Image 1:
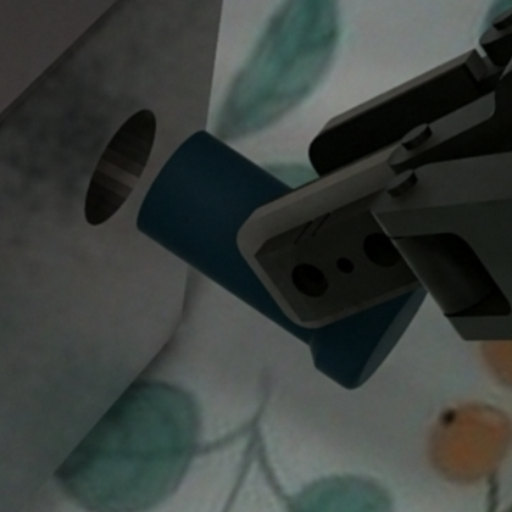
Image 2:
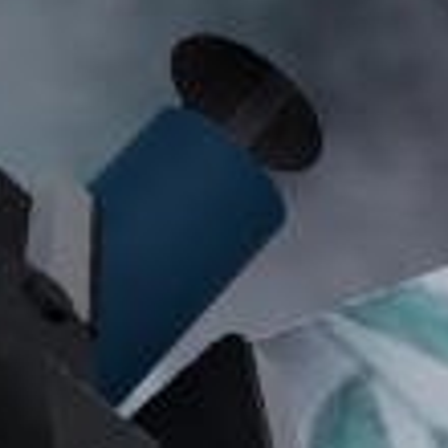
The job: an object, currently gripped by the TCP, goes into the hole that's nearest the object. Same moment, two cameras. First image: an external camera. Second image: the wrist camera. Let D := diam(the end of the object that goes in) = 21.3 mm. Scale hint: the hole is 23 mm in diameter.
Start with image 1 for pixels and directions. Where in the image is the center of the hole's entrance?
[120, 167]
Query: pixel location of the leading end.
[170, 179]
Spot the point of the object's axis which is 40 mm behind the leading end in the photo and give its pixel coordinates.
[355, 303]
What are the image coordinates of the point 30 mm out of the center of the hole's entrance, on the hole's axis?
[263, 242]
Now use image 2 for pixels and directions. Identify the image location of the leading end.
[220, 167]
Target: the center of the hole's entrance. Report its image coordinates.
[244, 105]
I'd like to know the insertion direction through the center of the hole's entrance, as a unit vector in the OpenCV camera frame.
[0.62, -0.72, 0.33]
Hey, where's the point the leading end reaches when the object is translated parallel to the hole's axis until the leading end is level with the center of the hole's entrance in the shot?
[260, 119]
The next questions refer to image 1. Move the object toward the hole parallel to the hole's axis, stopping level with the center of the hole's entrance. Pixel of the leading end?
[129, 158]
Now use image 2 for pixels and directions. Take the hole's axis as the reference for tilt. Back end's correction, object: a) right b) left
a
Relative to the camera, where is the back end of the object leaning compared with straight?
Away from the camera
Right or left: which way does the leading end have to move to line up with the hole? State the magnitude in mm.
Left, 2.7 mm
